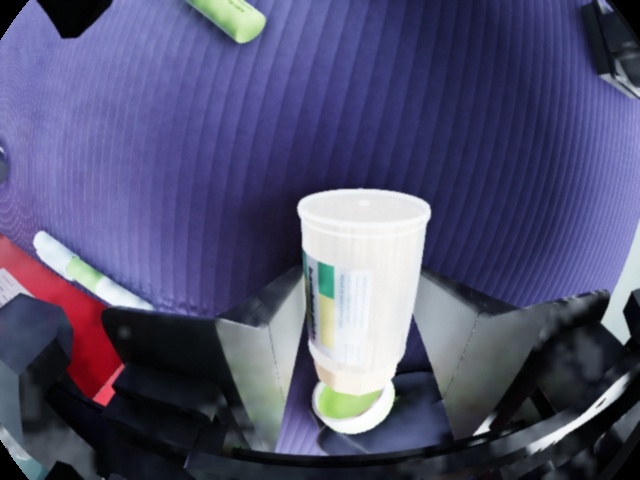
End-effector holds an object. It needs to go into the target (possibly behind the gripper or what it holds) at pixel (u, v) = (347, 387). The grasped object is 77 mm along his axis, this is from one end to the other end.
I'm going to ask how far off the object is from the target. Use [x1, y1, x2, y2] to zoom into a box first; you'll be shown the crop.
[150, 110, 520, 480]
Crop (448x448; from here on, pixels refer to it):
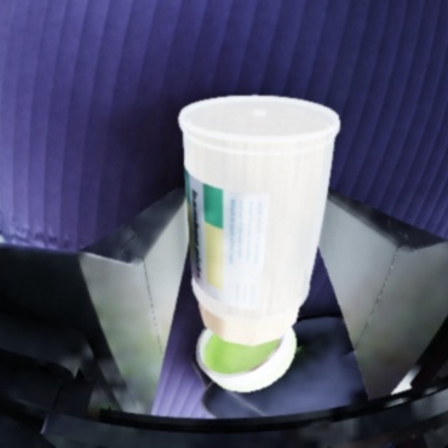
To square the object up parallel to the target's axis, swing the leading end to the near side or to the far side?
Near side
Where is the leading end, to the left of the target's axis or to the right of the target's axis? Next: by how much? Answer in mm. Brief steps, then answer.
Leading end at (248, 305), target at (239, 336)
Gap along the axis ≈ 20.5 mm
Pushed straight in, it lands at (267, 333)
Its miss has a component of 24.6 px right
Scale that way ≈ 2.26 px/mm
Offset = 24.6 / 2.26 = 10.9 mm
So: Right, 10.9 mm
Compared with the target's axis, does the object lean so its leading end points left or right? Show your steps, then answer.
Leading end at (248, 305)
50 mm back along its center line: (256, 196)
If it were straight, that would be at (185, 206)
The difference has a component of 60.5 px right
At about 3.15 px/mm, that's 60.5 / 3.15 = 19.2 mm
Its back end leans asin(19.2 / 50) = 23° that way, so its leading end points left
So: Left
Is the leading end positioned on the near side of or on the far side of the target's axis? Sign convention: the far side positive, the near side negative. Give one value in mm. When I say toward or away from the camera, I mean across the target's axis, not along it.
-8.5
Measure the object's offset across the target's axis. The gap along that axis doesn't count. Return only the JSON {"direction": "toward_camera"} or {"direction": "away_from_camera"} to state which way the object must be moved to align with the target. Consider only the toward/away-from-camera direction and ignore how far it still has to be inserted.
{"direction": "away_from_camera"}
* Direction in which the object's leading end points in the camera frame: [0.03, 0.92, 0.38]
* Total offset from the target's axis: 13.8 mm
